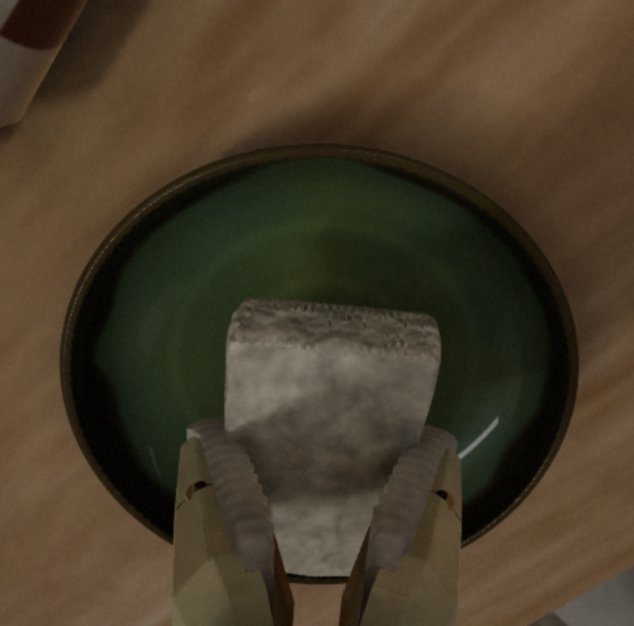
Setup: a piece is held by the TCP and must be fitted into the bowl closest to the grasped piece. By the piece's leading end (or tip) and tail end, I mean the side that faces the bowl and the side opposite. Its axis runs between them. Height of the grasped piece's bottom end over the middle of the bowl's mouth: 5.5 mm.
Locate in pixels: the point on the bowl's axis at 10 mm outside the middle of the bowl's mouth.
(325, 423)
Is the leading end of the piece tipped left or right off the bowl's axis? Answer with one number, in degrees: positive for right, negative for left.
1
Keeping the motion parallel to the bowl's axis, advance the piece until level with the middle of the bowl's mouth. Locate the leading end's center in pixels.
(327, 414)
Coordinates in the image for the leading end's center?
(326, 423)
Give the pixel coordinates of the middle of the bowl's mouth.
(326, 407)
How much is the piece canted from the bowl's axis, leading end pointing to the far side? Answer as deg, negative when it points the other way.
-4
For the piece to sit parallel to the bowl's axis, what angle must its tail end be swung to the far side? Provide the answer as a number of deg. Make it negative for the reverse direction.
-4
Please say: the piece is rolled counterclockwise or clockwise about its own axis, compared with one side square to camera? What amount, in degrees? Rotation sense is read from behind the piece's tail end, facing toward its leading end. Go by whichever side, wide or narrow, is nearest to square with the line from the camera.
clockwise, 2 degrees
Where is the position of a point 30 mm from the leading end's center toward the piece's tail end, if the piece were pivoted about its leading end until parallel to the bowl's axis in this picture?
(324, 477)
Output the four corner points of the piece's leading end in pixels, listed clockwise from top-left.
(245, 293), (431, 311), (388, 522), (242, 513)
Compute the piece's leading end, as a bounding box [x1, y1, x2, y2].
[242, 293, 431, 522]
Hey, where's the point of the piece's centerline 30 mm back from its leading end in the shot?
(322, 481)
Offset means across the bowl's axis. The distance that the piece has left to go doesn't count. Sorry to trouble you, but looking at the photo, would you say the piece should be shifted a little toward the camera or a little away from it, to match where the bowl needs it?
toward
